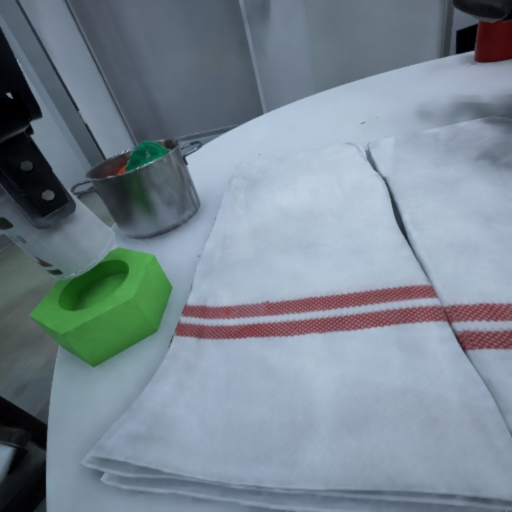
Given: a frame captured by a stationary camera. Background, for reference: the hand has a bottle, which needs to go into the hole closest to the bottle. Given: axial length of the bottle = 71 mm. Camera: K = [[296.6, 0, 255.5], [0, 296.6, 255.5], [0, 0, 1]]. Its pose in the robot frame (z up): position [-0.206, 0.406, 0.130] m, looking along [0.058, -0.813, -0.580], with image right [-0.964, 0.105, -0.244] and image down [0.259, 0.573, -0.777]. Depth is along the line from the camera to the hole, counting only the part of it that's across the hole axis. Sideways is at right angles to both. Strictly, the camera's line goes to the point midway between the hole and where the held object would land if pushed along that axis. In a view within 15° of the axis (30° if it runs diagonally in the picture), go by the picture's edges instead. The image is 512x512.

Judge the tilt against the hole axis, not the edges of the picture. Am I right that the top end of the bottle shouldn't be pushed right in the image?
No
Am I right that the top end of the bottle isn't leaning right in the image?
Yes
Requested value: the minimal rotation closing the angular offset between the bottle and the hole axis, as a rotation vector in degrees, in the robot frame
[7, -5, 0]
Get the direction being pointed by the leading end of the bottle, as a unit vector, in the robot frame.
[-0.09, -0.12, -0.99]
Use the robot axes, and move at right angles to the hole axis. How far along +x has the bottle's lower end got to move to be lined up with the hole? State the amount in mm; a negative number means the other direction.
0
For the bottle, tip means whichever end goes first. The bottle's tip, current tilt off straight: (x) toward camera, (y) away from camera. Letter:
y
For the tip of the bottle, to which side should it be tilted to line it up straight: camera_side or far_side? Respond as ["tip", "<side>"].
["tip", "camera_side"]
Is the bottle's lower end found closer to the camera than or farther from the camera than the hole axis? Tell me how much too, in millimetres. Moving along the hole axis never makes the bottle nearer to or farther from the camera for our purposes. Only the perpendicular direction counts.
7 mm farther
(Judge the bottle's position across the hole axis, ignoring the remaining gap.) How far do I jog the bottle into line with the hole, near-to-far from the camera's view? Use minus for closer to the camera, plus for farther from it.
-7 mm
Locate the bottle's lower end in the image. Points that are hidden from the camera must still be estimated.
[84, 252]
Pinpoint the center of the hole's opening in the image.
[94, 282]
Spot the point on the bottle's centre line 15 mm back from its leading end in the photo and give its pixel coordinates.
[66, 235]
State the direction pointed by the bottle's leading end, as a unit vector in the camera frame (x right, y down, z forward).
[0.31, 0.68, 0.67]
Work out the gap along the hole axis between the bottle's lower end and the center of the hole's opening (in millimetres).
18
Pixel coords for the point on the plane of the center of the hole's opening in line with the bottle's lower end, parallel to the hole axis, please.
[99, 273]
